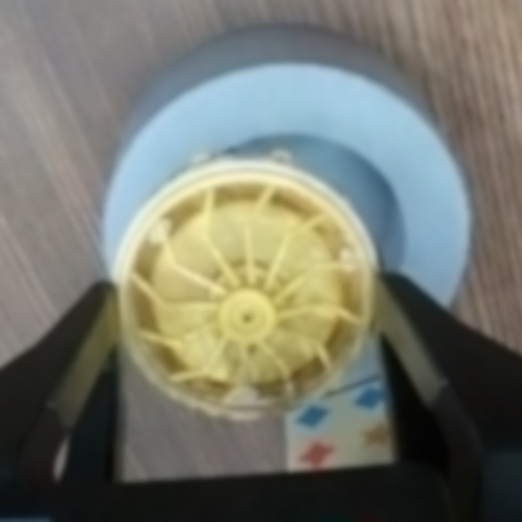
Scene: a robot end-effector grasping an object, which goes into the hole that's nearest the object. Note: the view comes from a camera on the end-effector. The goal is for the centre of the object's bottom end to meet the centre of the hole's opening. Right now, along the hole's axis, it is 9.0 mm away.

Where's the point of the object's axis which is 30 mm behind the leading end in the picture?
[247, 306]

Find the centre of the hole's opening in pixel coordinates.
[288, 245]

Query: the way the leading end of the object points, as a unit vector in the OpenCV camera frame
[-0.05, -0.26, 0.96]

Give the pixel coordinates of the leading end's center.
[246, 262]

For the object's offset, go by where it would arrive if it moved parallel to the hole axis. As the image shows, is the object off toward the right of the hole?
No

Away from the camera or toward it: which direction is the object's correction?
Away from the camera.

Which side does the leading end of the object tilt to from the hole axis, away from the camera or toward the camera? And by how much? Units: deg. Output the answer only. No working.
away, 12 deg

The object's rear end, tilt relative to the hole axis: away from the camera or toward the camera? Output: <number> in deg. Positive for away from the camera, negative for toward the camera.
-12

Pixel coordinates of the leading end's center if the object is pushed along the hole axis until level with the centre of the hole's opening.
[245, 243]
